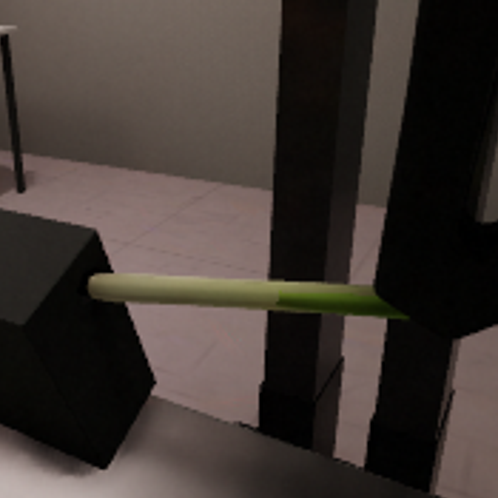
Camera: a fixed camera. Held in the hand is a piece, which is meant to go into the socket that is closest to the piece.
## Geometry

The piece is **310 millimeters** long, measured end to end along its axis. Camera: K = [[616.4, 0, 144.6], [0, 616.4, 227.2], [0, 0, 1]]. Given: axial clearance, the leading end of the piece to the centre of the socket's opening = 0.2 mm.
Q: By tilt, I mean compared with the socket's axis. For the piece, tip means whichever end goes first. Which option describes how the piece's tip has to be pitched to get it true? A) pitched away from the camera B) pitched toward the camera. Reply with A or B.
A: B
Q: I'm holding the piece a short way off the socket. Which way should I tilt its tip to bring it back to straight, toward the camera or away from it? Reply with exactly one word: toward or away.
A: toward
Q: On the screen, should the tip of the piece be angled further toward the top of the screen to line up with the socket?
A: Yes
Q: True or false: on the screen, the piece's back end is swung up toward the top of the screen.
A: True
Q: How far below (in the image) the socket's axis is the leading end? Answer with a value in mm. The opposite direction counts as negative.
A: -0.1
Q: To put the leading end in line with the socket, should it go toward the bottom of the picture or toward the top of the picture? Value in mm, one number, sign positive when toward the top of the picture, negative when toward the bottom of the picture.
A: -0.1
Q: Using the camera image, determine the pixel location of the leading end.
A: (90, 285)
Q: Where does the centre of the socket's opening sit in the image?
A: (89, 285)
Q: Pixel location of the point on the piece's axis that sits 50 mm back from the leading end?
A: (300, 297)
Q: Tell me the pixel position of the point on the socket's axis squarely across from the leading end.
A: (90, 286)
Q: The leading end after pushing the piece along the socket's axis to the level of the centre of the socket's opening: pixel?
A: (90, 285)
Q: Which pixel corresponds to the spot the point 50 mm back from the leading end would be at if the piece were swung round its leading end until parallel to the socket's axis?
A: (300, 342)
